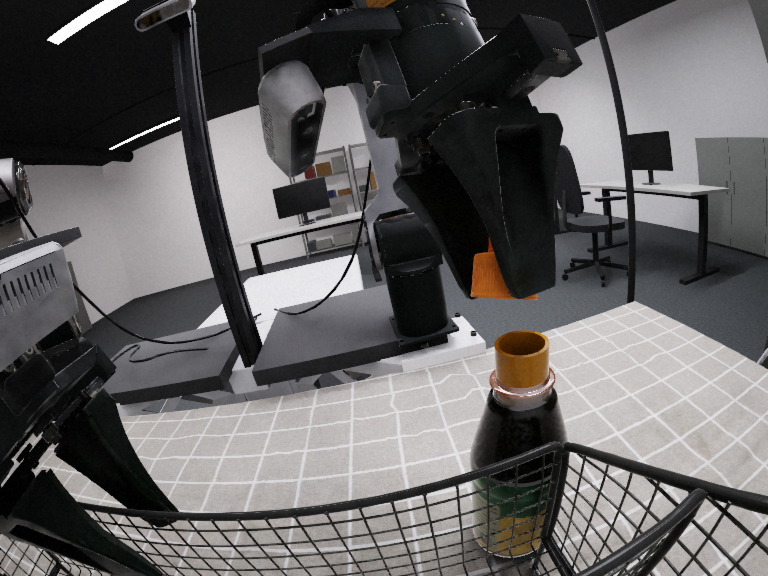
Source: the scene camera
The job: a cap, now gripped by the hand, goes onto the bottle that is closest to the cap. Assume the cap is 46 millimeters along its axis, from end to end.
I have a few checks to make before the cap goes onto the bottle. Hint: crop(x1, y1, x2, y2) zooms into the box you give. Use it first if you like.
crop(450, 240, 600, 390)
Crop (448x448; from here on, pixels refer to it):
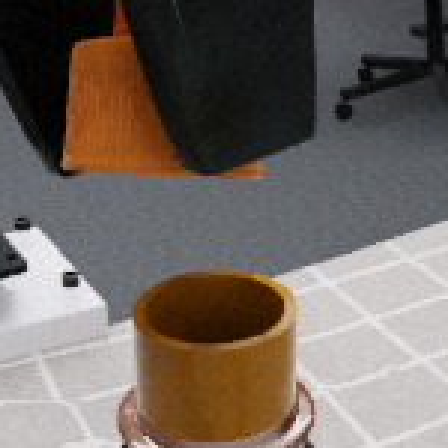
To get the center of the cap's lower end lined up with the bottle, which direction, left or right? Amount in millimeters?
Right, 7 mm
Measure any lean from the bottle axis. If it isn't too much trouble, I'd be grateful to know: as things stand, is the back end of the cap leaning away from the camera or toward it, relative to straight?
Away
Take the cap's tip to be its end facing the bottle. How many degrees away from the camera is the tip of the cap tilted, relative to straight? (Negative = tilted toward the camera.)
-20°
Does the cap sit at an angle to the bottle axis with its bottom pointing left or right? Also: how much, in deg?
Left, 6 degrees
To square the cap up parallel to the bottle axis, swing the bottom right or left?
Right
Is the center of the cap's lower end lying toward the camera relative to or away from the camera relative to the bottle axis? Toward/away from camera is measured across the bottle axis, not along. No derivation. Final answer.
Away
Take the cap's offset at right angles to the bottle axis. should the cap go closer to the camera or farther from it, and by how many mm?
closer to the camera, 13 mm
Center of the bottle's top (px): (214, 307)
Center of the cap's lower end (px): (161, 173)
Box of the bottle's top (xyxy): [132, 270, 297, 351]
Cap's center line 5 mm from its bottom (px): (163, 141)
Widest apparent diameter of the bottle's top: 166 px
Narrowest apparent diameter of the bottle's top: 81 px
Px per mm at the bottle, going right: 6.6
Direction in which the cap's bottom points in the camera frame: [-0.04, 1.00, 0.00]
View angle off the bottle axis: 61 degrees
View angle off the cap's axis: 89 degrees
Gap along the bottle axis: 17 mm
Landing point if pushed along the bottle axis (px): (167, 270)
